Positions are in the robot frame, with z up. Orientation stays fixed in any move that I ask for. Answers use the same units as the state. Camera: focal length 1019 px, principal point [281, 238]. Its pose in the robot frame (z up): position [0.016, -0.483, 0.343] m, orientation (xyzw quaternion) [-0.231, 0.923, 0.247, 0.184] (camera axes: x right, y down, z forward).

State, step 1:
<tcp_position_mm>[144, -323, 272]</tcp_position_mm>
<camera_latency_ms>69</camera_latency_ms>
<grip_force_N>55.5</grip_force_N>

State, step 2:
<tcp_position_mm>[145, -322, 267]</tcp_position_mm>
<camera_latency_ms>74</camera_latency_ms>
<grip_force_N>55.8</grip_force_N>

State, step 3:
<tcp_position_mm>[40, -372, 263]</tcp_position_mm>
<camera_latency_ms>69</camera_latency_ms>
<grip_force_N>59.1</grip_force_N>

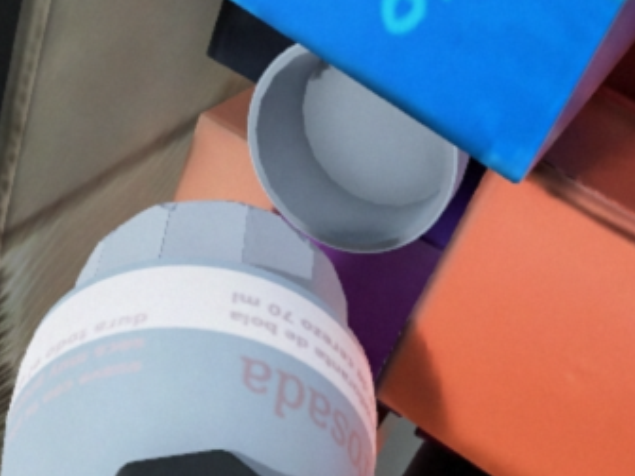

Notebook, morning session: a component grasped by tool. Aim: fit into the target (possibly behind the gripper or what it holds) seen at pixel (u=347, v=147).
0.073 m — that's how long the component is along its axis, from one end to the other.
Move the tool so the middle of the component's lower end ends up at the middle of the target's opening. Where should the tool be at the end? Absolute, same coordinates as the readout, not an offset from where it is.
[48, -374, 189]

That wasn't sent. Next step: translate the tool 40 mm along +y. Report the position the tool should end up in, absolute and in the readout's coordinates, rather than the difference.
[40, -332, 263]

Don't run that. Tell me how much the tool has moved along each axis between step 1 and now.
[-104, -49, -9]
